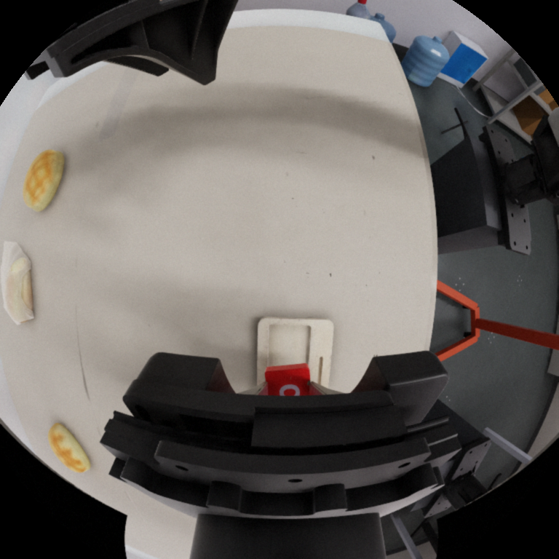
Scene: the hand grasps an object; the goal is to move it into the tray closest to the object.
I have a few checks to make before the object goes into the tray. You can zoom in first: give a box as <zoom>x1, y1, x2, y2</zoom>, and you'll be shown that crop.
<zoom>200, 290, 340, 430</zoom>
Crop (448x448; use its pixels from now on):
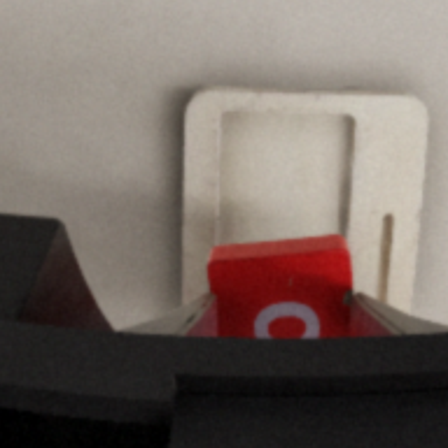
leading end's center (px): (284, 300)
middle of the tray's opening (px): (282, 240)
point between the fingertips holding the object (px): (278, 308)
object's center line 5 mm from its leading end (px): (284, 309)
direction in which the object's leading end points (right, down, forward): [0.03, -0.01, 1.00]
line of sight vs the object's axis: 27 deg
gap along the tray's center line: 21.0 mm
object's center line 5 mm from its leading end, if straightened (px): (284, 309)
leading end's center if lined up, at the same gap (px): (283, 273)
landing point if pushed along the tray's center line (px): (282, 264)
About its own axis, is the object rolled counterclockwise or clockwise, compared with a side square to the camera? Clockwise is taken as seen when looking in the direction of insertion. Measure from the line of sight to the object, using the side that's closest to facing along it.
counterclockwise
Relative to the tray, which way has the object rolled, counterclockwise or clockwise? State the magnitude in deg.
counterclockwise, 8 deg
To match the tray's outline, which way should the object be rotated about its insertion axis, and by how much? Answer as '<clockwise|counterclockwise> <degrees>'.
clockwise 8
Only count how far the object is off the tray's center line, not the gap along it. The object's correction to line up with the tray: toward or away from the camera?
Toward
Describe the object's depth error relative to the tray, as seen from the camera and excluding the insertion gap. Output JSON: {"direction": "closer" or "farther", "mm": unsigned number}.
{"direction": "farther", "mm": 7.0}
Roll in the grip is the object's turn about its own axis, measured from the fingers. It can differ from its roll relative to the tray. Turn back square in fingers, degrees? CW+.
+6°
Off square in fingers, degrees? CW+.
-6°
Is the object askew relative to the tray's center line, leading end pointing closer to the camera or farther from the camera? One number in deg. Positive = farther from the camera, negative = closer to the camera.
0
